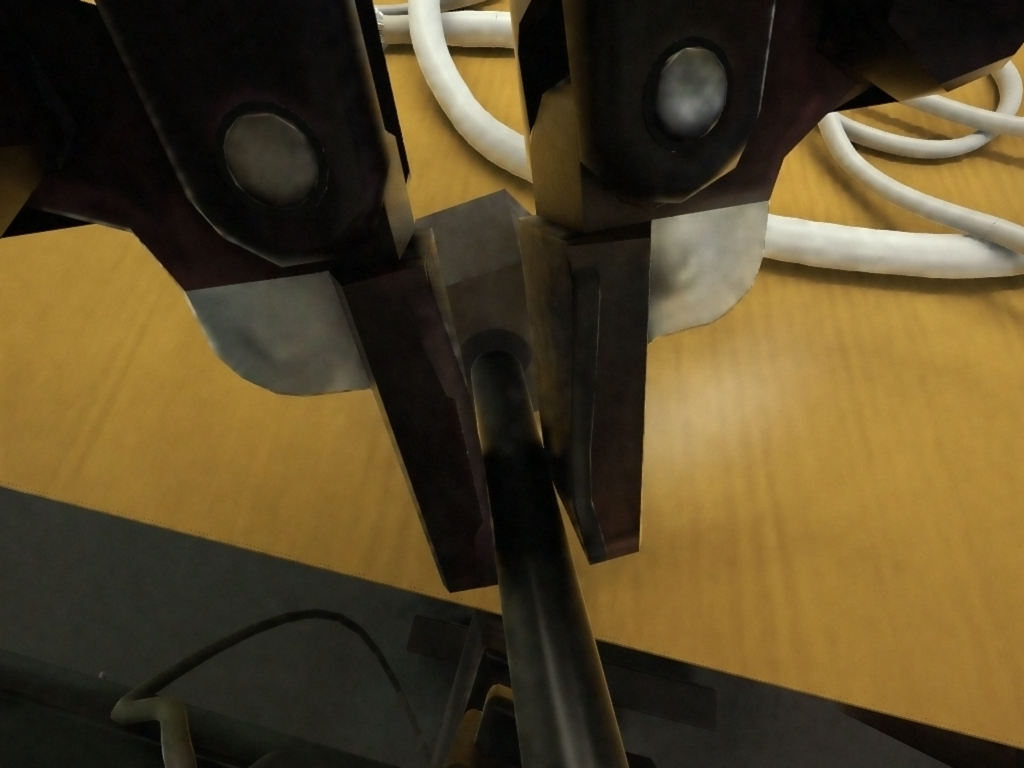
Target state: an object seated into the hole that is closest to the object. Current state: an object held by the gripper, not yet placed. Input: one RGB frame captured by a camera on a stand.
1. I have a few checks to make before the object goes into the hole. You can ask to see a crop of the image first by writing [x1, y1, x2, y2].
[410, 290, 620, 500]
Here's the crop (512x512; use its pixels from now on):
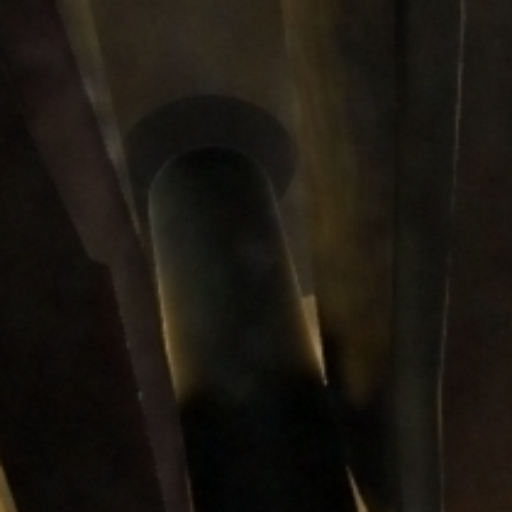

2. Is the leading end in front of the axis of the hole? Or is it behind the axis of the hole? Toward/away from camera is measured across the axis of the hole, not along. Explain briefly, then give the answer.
Leading end at (206, 177), hole at (207, 167)
Gap along the axis ≈ 0.4 mm
Pushed straight in, it lands at (206, 174)
Its miss has a component of 6.1 px away from the viewer
Scale that way ≈ 9.35 px/mm
Offset = 6.1 / 9.35 = 0.7 mm
So: behind

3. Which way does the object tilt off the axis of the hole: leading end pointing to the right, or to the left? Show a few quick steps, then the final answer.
Leading end at (206, 177)
30 mm back along its center line: (269, 498)
If it were straight, that would be at (240, 500)
The difference has a component of 29.2 px to the right
At about 16.58 px/mm, that's 29.2 / 16.58 = 1.8 mm
Its back end leans asin(1.8 / 30) = 3° that way, so its leading end points to the left
So: left

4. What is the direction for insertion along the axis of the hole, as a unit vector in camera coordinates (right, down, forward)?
[-0.10, -0.69, 0.72]

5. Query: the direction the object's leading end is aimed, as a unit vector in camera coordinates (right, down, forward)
[-0.16, -0.68, 0.71]

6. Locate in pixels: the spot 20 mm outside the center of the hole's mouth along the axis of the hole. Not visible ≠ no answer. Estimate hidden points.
(227, 359)
